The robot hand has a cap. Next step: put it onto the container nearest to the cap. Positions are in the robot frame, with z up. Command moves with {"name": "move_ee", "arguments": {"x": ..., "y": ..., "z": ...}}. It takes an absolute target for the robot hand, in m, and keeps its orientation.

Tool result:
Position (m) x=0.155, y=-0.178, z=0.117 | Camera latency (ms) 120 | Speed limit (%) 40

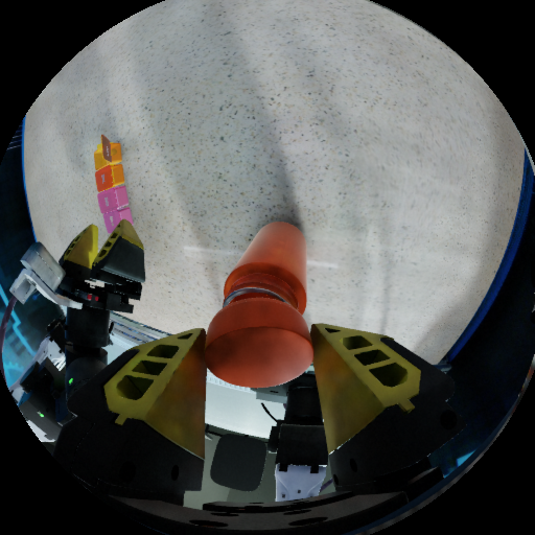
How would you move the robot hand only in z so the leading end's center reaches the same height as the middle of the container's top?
{"name": "move_ee", "arguments": {"x": 0.155, "y": -0.178, "z": 0.108}}
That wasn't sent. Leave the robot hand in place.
{"name": "move_ee", "arguments": {"x": 0.155, "y": -0.178, "z": 0.117}}
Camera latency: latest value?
120 ms
